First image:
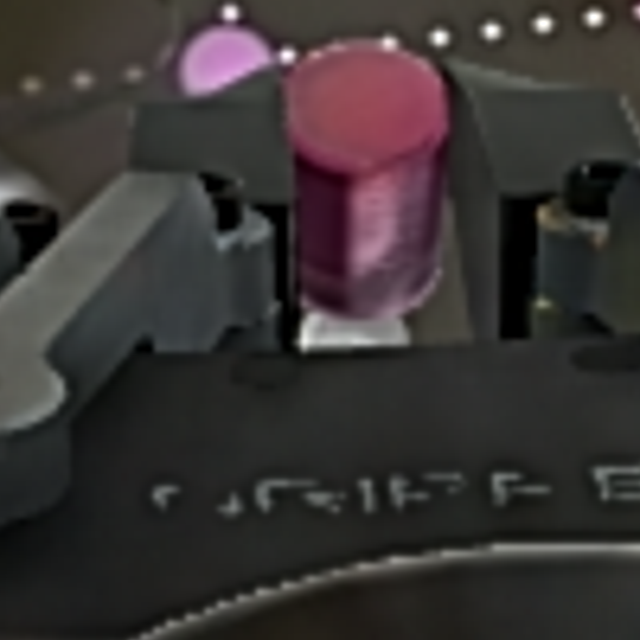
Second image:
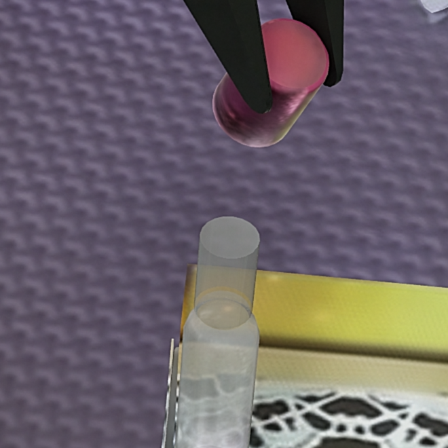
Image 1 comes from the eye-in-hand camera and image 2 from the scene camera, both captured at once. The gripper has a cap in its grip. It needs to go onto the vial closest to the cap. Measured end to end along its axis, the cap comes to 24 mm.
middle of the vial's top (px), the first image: (353, 345)
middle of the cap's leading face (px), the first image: (357, 257)
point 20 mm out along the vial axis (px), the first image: (365, 303)
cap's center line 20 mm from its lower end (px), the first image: (362, 125)
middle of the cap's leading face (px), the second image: (252, 109)
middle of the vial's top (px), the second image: (229, 237)
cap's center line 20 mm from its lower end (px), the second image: (284, 63)
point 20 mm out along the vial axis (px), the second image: (236, 167)
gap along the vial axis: 35.9 mm
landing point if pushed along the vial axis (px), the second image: (239, 236)
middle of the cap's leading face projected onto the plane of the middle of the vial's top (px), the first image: (337, 337)
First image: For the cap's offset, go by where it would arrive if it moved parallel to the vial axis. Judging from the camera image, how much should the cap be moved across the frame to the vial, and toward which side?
1.8 mm toward the right
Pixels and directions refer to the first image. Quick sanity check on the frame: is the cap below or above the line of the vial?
Above
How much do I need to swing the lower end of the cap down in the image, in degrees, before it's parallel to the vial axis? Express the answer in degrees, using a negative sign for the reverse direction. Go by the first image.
-24
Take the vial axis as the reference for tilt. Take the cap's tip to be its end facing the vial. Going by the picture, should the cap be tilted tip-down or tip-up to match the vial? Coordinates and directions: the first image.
tip-up
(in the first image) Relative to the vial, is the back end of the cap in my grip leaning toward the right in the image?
No
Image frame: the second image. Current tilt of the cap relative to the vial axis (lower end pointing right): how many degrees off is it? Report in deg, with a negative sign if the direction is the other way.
-16
